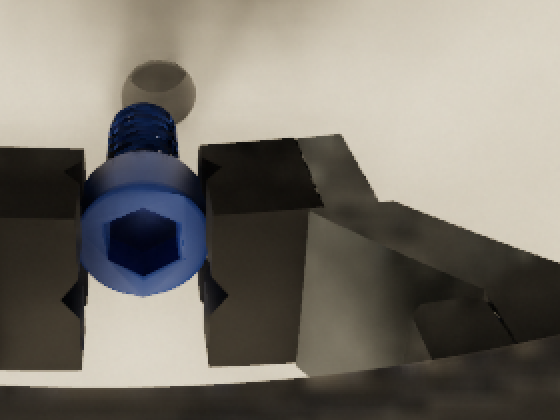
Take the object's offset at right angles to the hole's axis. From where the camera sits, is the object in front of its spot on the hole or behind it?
behind

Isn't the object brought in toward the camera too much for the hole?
No

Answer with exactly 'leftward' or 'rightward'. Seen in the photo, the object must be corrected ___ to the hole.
rightward

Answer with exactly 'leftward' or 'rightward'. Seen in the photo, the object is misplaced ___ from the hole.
leftward

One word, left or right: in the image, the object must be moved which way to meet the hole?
right
